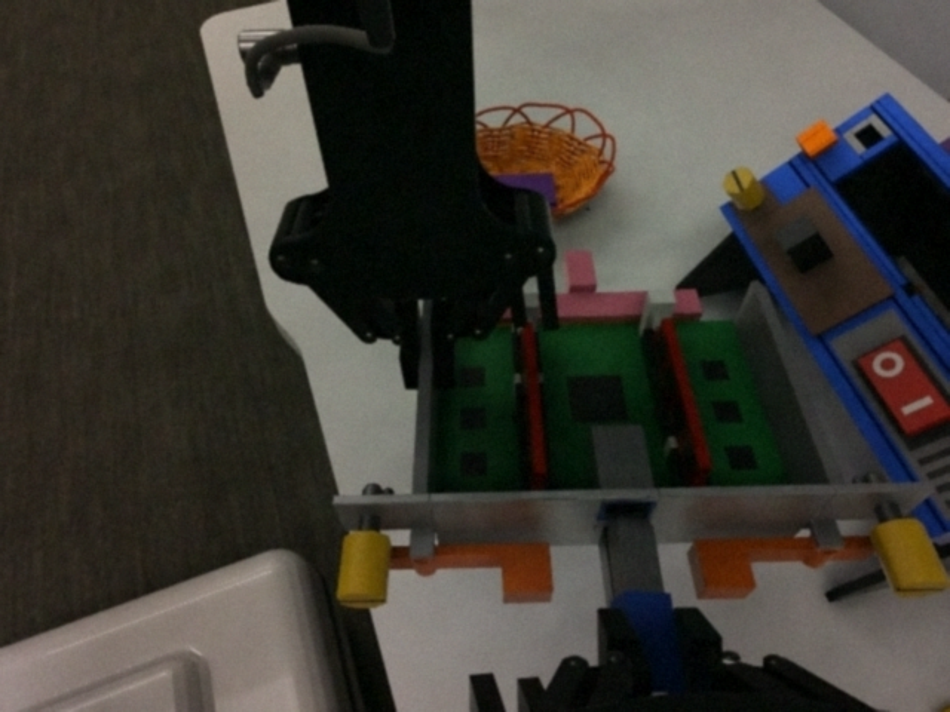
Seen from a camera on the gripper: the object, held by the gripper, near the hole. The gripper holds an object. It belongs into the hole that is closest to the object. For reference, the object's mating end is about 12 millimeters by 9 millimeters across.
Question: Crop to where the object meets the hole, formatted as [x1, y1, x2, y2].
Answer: [500, 470, 700, 670]
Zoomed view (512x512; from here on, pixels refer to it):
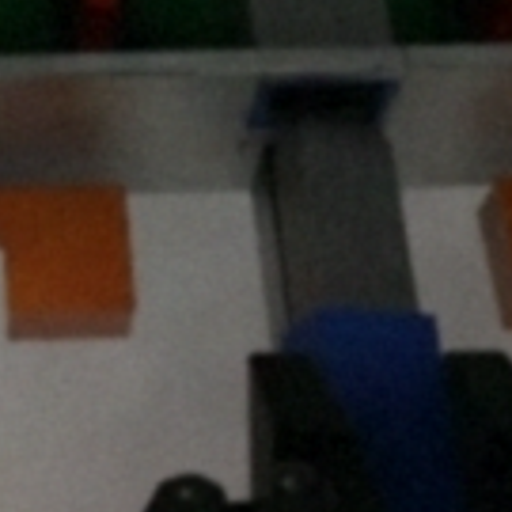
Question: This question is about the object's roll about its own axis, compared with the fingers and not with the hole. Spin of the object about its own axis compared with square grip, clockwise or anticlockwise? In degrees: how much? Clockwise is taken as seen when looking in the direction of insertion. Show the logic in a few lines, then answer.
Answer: Across its leading end, its midline runs from (286, 127) to (369, 134)
Square in the fingers, that would run from (283, 131) to (372, 130)
So it's rolled about 14° clockwise
=> Clockwise, 14°
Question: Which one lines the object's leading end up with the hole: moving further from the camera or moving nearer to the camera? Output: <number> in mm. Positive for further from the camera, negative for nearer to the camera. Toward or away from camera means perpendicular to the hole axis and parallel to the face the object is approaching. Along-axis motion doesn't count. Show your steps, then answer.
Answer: Leading end at (328, 131), hole at (323, 104)
Gap along the axis ≈ 3.3 mm
Pushed straight in, it lands at (323, 106)
Its miss has a component of 1.4 px further from the camera
Scale that way ≈ 3.35 px/mm
Offset = 1.4 / 3.35 = 0.4 mm
=> -0.4
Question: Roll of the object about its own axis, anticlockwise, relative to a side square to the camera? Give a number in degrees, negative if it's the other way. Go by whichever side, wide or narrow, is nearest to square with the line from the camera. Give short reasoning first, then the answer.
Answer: Across its leading end, its midline runs from (286, 127) to (369, 134)
Square to the camera, that would run from (282, 135) to (373, 127)
So it's rolled about 26° clockwise
=> -26
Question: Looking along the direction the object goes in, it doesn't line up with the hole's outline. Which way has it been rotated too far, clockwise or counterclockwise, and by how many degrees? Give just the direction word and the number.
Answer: clockwise 14
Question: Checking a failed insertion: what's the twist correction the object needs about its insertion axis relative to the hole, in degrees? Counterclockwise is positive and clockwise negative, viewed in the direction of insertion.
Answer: 14°
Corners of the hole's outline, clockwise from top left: (275, 87), (383, 86), (369, 121), (265, 123)
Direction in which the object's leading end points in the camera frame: [0.00, -0.81, 0.59]
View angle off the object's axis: 69°
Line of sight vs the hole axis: 66°
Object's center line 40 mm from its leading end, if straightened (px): (384, 481)
